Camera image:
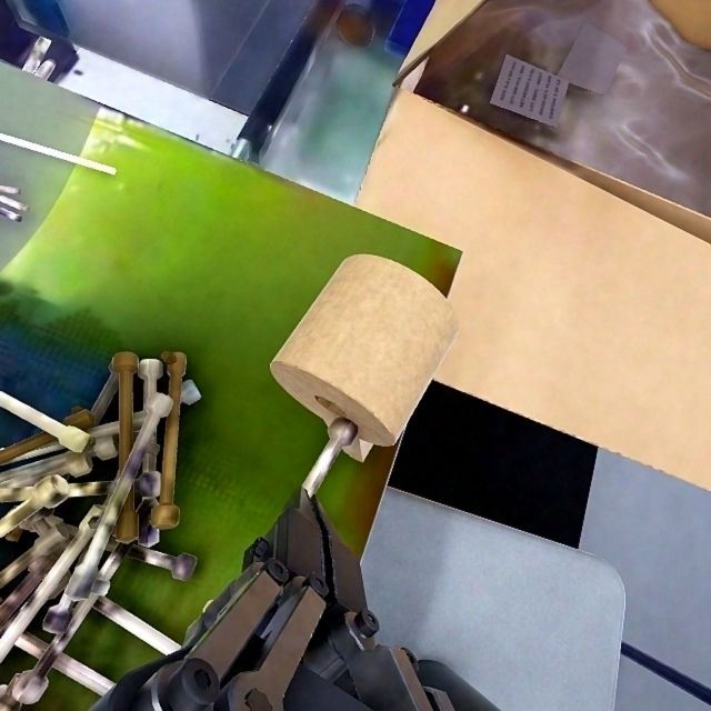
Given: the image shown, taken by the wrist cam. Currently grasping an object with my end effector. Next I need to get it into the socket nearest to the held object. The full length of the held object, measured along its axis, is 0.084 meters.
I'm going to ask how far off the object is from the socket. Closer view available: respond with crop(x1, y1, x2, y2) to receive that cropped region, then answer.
crop(260, 370, 400, 510)
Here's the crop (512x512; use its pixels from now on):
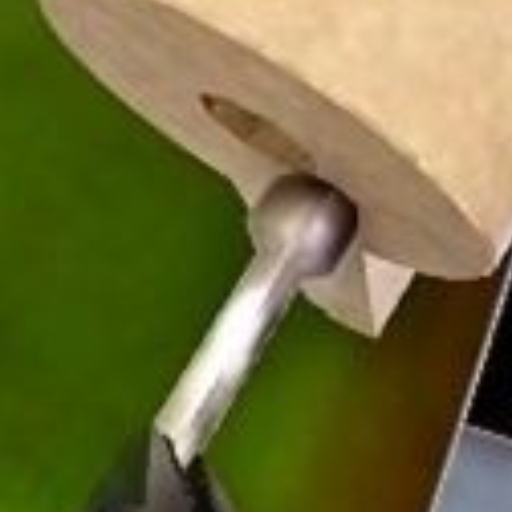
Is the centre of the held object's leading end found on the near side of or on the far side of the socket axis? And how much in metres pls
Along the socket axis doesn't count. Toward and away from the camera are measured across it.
Far side, 0.004 m
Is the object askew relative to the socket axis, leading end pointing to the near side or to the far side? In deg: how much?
Far side, 4°
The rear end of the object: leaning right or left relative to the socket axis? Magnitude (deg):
Right, 1°
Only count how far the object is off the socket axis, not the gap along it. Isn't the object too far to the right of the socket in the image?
Yes
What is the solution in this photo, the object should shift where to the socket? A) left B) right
A
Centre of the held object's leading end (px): [323, 193]
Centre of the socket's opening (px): [259, 134]
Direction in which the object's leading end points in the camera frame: [0.49, -0.78, 0.40]
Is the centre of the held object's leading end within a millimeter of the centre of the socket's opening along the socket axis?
Yes
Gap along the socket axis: 0.001 m
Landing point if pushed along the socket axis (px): [327, 186]
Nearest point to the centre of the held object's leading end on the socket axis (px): [254, 140]
